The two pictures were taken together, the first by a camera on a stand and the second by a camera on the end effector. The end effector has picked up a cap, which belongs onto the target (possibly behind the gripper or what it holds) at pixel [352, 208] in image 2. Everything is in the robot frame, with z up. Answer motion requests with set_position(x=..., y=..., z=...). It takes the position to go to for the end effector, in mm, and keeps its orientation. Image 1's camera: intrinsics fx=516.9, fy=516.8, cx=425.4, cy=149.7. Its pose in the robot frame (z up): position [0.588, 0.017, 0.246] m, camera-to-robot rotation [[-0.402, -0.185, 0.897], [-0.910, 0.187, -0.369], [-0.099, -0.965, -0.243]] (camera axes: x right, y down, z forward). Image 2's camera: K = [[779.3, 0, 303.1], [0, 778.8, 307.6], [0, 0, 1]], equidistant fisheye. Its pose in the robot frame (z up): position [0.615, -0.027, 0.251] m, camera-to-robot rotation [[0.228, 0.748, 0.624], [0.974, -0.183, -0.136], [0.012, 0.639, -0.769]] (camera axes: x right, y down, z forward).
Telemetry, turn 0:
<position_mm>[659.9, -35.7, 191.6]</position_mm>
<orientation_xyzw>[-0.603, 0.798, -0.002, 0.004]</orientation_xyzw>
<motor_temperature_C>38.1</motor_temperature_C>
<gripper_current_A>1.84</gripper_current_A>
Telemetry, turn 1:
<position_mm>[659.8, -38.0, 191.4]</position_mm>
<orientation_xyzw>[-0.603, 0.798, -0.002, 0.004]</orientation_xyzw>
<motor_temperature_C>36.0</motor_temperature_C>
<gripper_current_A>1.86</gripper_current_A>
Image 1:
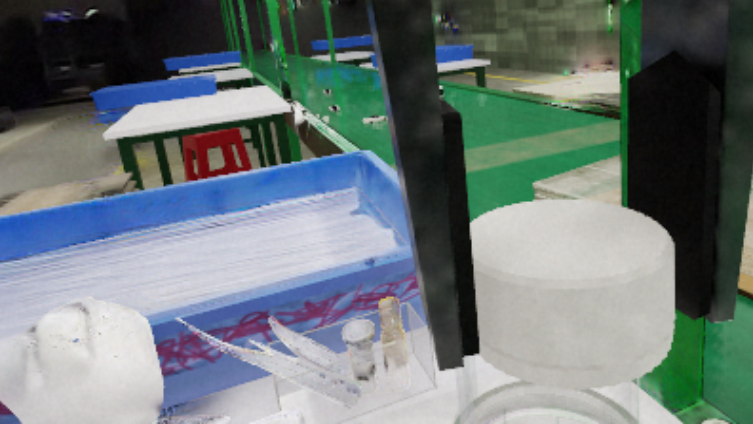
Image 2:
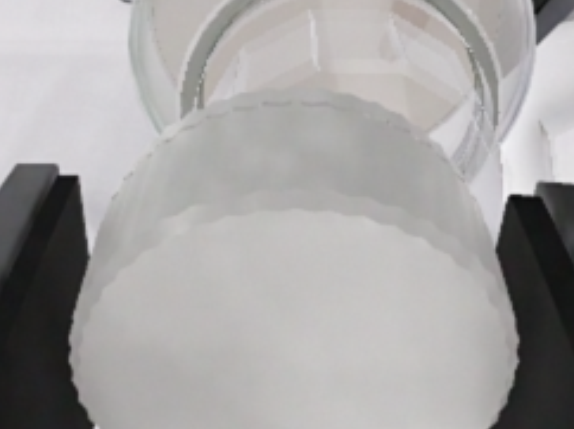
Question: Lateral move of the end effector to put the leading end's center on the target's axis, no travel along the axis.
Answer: set_position(x=656.8, y=-31.2, z=191.4)
